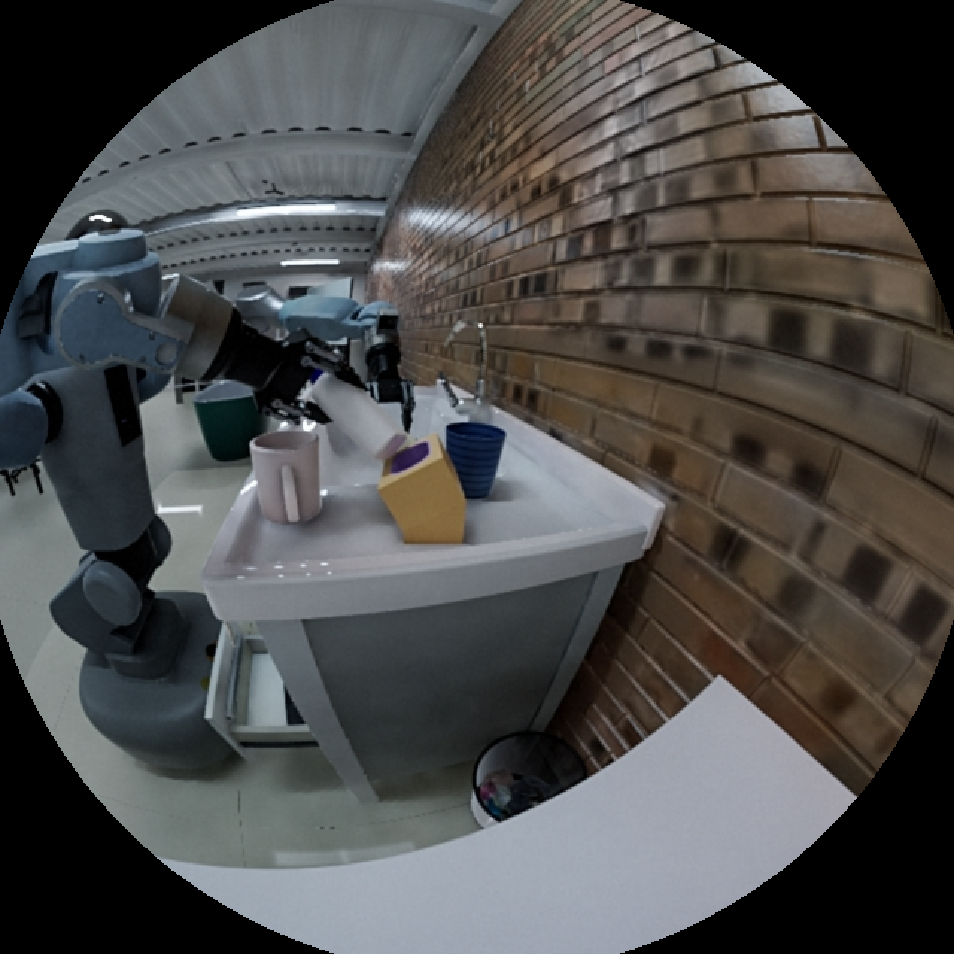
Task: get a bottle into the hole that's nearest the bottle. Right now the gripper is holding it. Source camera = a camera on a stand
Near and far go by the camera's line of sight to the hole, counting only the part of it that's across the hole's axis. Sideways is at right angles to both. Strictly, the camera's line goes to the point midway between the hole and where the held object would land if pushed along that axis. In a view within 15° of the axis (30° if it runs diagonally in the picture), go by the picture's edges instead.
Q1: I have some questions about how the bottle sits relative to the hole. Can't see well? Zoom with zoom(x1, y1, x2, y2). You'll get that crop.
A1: zoom(240, 250, 500, 510)
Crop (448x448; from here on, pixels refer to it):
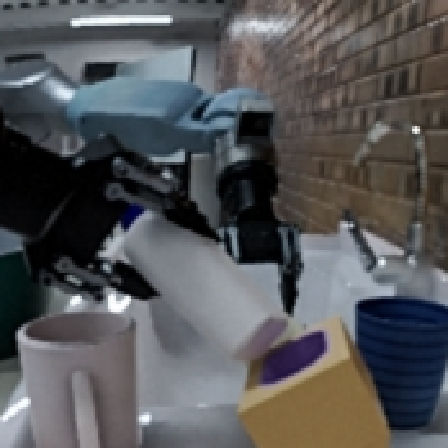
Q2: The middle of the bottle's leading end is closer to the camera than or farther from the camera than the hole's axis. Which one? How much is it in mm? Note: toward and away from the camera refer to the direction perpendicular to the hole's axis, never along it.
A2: Hard to tell from this view: probably between 5.0 mm closer and 22.0 mm farther. A closer look or another angle would help.
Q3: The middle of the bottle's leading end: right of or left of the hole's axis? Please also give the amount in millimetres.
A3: left, 12.8 mm
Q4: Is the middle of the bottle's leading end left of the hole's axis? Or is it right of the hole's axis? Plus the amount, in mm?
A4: left, 12.8 mm
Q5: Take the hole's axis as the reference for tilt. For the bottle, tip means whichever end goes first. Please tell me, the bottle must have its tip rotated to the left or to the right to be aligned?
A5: To the left.
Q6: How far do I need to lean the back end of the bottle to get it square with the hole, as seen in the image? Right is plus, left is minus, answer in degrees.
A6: 16°
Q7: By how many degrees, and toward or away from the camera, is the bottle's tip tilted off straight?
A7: 24 degrees, toward the camera.
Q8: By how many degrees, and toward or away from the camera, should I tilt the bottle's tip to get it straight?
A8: 24 degrees, away from the camera.
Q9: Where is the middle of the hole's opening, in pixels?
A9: x=294, y=355
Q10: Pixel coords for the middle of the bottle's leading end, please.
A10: x=263, y=341
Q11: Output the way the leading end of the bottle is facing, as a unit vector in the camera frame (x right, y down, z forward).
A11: [0.72, 0.69, 0.03]
